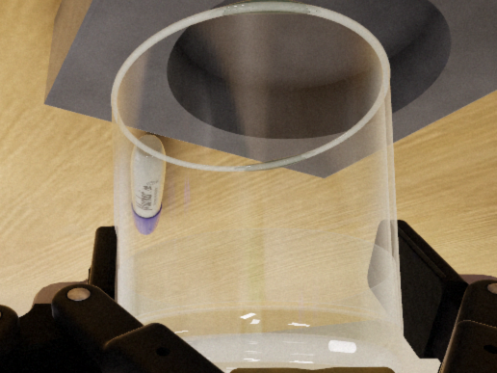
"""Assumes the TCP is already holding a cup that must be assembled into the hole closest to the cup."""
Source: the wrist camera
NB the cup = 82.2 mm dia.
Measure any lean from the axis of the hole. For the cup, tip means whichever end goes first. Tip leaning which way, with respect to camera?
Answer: Away from the camera.

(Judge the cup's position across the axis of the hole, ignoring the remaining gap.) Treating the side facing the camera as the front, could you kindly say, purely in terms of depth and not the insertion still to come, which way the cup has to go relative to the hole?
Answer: Toward the back

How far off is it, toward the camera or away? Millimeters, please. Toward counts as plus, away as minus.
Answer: +10.2 mm

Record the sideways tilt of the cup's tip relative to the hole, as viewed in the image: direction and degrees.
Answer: Left, 4°

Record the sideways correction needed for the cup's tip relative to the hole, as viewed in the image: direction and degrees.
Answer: Right, 4°

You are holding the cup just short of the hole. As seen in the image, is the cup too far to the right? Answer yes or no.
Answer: No

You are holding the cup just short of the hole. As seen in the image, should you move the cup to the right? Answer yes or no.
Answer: Yes
